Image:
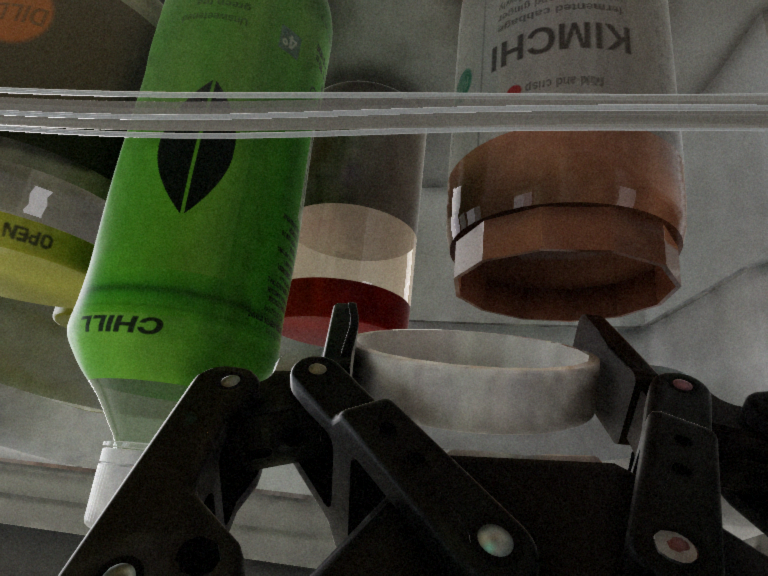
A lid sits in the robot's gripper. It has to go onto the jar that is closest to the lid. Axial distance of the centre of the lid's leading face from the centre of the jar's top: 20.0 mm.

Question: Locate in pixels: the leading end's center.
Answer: (468, 344)
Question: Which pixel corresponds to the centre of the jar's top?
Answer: (558, 291)
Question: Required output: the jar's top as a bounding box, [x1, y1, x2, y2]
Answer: [453, 248, 680, 321]
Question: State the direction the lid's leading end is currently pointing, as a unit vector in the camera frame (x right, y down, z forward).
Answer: [0.05, -1.00, -0.04]
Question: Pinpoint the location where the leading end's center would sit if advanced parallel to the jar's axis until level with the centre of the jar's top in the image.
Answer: (471, 283)
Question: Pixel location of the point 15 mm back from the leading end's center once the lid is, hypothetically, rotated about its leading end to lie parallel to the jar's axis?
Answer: (466, 394)
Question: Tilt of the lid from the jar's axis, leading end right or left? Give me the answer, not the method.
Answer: right
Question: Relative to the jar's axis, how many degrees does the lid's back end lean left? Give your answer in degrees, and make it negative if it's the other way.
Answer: +2
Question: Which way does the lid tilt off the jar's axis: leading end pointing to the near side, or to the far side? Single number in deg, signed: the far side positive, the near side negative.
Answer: -22
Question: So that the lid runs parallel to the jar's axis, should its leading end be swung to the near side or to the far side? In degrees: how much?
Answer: far side, 22 degrees
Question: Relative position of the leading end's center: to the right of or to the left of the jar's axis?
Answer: left
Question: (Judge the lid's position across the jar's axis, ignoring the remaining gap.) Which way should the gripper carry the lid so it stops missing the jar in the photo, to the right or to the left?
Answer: It should carry it to the right.
